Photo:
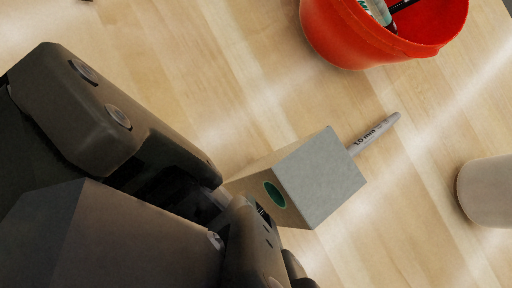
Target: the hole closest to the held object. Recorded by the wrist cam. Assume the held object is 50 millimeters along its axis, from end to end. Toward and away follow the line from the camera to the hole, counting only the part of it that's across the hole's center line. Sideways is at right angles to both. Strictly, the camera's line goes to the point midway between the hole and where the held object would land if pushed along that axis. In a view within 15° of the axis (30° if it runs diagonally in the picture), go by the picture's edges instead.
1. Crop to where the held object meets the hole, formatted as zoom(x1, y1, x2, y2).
zoom(220, 150, 320, 250)
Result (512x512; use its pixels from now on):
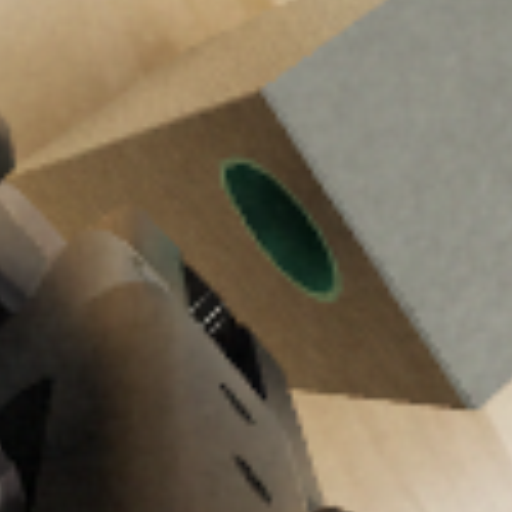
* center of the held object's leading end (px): (195, 294)
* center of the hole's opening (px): (277, 226)
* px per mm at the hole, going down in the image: 10.5
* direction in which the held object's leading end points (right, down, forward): [0.70, -0.61, 0.38]

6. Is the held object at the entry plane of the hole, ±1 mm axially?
no
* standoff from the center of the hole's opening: 10.6 mm
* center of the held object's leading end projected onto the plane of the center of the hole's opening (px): (280, 229)

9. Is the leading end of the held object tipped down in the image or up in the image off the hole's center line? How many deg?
up, 7°

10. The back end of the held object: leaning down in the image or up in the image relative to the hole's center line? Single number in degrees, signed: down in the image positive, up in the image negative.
7

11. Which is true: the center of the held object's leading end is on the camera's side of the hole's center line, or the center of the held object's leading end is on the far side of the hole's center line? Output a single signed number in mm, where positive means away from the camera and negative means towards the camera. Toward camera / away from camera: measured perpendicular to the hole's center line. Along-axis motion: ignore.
0.0

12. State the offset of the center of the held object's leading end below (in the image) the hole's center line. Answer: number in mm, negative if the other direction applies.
0.4
